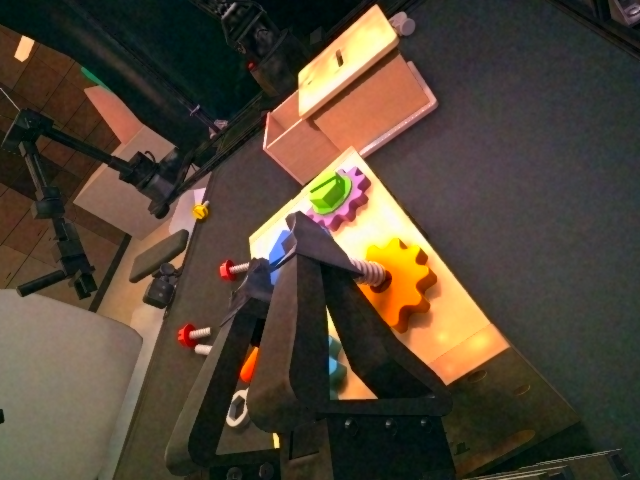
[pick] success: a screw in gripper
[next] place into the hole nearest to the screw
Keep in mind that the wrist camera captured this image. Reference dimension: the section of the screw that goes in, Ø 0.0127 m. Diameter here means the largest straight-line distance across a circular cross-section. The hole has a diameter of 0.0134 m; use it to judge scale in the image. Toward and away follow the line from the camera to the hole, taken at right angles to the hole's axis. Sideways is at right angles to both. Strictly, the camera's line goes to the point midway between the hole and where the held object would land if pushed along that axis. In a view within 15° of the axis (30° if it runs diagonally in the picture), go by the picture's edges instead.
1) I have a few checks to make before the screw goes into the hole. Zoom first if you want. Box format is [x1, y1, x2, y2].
[340, 230, 440, 330]
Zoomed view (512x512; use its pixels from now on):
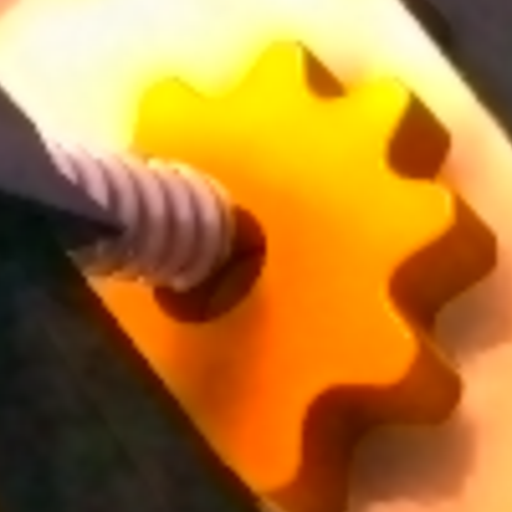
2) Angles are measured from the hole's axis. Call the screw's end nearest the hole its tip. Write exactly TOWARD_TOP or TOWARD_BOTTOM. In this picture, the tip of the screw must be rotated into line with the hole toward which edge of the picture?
TOWARD_BOTTOM
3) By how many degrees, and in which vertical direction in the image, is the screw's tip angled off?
20° up
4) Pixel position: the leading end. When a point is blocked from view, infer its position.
(196, 224)
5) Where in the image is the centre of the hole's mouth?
(207, 263)
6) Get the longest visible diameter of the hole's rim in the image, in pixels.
132
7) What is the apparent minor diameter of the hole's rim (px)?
98
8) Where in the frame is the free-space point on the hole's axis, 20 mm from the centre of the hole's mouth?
(95, 168)
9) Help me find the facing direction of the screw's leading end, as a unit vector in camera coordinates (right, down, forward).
[0.75, 0.17, 0.64]
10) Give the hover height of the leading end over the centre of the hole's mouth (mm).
4
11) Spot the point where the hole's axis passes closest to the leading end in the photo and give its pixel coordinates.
(186, 245)
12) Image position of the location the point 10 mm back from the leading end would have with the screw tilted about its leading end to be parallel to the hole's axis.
(141, 176)
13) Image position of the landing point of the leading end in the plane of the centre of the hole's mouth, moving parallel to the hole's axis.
(216, 242)
